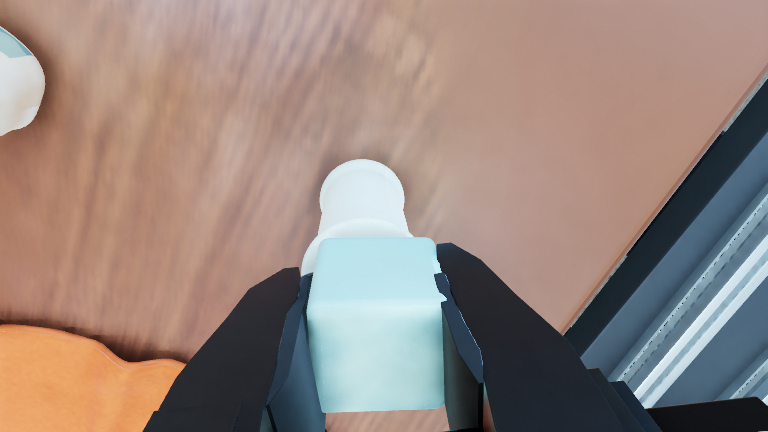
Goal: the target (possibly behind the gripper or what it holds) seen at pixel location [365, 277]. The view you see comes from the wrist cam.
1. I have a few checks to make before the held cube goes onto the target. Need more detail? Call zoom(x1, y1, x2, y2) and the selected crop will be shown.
zoom(280, 160, 510, 390)
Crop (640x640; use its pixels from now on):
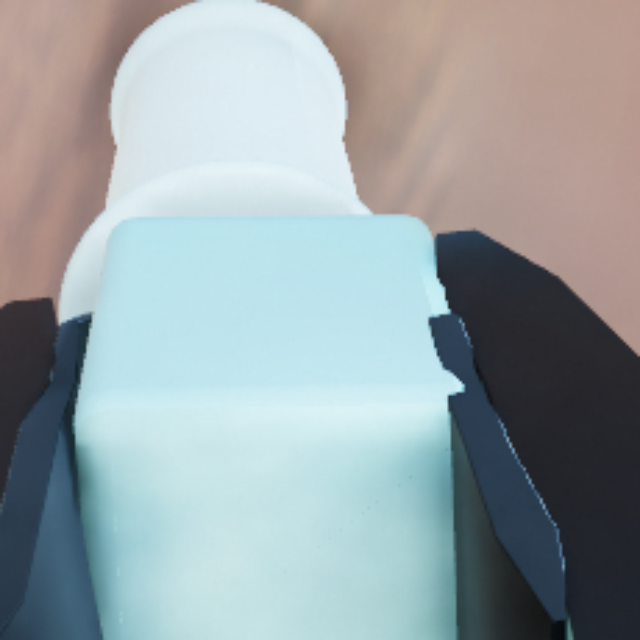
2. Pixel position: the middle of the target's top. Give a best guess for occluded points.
x=237, y=326
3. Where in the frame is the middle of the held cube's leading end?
x=267, y=340
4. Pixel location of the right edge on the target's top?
x=414, y=315
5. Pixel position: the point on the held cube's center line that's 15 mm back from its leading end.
x=276, y=464
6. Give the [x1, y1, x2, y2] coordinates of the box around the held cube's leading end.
[108, 205, 428, 462]
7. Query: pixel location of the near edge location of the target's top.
x=226, y=165
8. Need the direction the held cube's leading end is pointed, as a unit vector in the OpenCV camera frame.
[-0.06, -0.43, 0.90]
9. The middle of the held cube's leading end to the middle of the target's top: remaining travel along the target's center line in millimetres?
1.9 mm
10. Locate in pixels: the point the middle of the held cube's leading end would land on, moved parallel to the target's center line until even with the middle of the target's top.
x=266, y=327
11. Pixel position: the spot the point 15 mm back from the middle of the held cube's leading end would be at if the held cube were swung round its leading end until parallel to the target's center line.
x=277, y=460
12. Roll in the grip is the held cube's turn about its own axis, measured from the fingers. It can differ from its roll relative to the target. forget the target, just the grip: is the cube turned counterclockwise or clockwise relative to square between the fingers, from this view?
clockwise
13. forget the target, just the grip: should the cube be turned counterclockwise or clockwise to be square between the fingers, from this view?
counterclockwise
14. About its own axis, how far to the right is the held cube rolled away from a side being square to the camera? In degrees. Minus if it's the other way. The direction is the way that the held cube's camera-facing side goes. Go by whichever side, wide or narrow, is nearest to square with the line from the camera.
4
